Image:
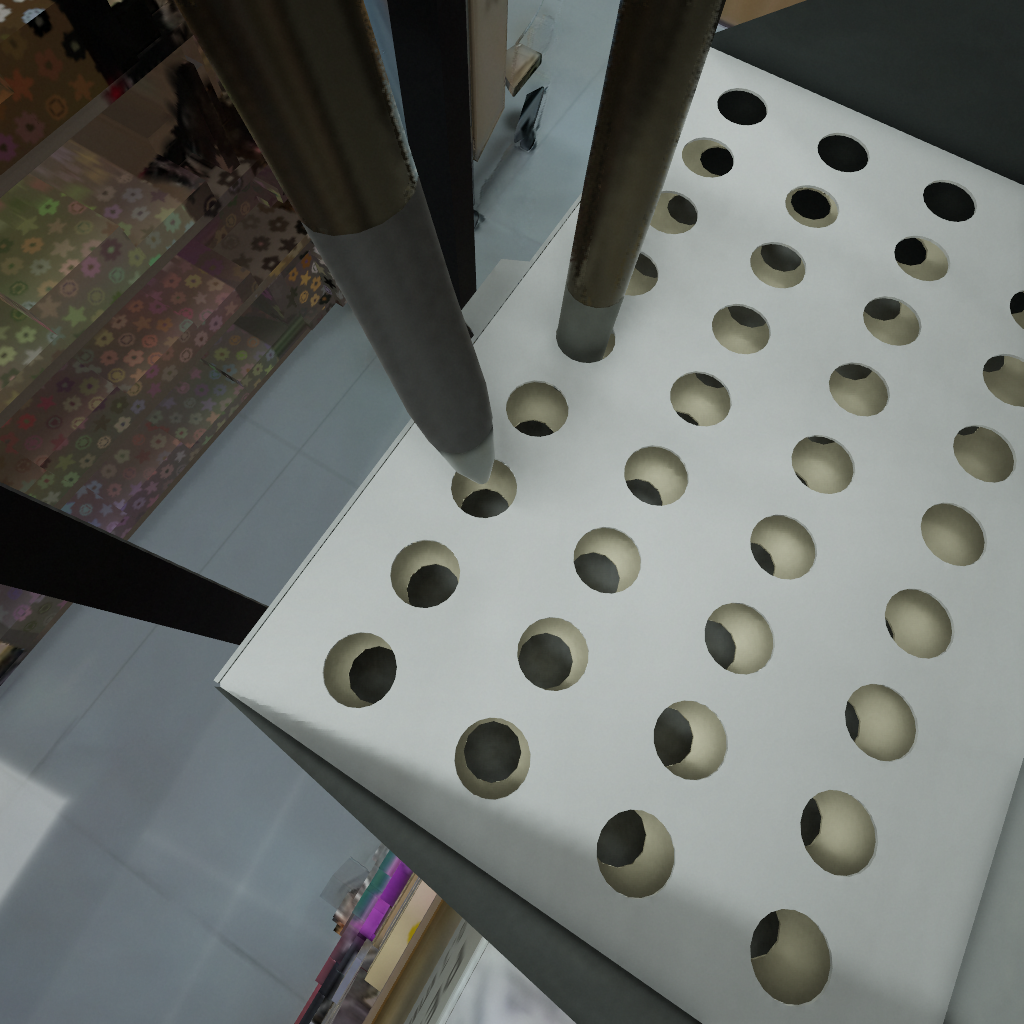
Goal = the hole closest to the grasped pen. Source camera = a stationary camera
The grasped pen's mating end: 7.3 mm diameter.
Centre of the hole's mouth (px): [484, 486]
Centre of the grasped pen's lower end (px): [482, 477]
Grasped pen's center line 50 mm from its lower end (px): [357, 191]
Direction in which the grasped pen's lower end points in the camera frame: [0.17, 0.44, 0.88]
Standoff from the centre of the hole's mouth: 12 mm
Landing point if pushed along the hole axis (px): [483, 502]
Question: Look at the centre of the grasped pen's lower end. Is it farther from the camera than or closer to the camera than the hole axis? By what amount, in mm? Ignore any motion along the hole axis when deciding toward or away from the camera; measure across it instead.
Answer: Closer, 3 mm
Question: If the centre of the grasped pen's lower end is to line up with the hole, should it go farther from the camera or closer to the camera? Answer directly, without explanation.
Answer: Farther
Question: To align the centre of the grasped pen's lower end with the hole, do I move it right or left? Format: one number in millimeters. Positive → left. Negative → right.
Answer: 0
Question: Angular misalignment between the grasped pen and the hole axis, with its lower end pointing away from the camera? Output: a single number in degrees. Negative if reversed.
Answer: -9
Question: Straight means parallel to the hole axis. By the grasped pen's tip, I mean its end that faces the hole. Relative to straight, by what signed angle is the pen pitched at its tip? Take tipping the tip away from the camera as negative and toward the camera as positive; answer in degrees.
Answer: +9°
